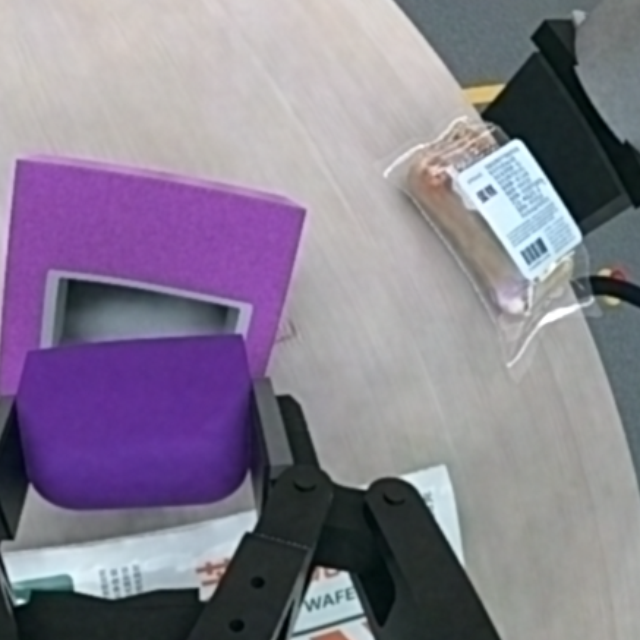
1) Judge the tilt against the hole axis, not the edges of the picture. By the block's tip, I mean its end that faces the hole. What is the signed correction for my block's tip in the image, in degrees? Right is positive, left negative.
4.2°

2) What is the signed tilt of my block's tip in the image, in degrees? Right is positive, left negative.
-4.2°

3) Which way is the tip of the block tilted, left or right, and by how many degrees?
Left, 4.2 degrees

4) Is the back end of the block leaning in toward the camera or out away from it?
away

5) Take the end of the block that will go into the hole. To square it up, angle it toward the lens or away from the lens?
Away from the lens

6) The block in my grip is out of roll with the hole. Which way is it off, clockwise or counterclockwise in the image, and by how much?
Counterclockwise, by 15.3°.

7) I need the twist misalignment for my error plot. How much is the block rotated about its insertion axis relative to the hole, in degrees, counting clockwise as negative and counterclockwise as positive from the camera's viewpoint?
15.3°

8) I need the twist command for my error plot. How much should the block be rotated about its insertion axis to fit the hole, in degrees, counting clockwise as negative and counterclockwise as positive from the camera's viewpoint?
-15.3°
